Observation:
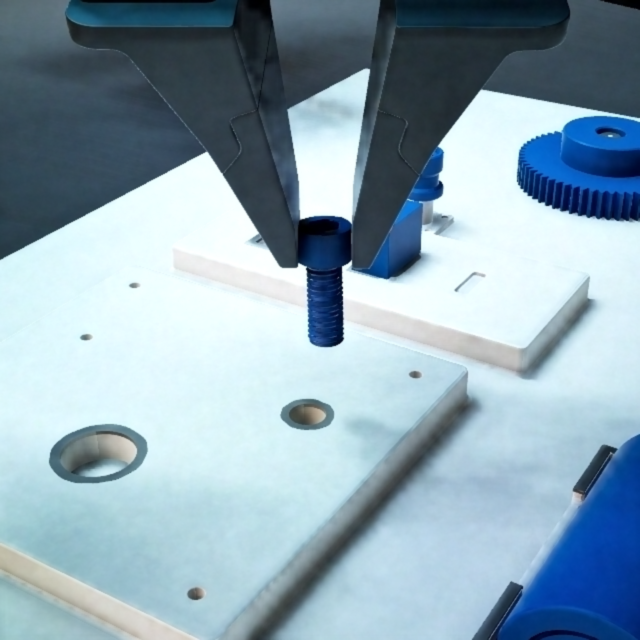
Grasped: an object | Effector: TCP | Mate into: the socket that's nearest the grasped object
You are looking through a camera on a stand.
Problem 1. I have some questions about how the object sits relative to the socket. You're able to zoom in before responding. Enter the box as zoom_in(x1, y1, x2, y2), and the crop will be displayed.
zoom_in(200, 200, 480, 480)
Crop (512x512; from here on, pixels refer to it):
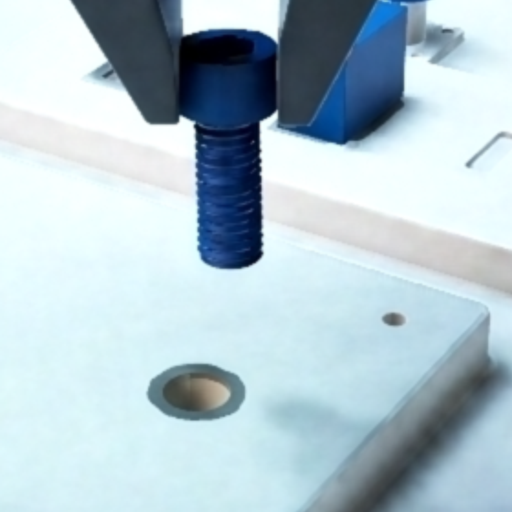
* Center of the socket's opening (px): x=196, y=391
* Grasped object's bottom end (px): x=230, y=255
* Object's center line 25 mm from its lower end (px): x=227, y=69
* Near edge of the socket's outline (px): x=196, y=411
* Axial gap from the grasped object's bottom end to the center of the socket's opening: 19 mm
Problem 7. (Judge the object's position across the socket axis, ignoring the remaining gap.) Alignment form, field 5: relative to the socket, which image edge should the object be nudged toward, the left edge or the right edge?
Left edge
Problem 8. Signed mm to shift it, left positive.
4 mm
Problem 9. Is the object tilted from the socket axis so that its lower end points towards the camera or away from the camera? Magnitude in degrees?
Towards, 5 degrees
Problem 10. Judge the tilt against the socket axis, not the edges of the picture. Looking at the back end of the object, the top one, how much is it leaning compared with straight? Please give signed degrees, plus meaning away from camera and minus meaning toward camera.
+5°
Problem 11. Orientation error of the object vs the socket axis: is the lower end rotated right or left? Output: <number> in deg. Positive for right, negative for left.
1
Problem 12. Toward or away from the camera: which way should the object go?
Toward the camera
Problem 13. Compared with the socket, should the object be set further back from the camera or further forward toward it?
Further forward
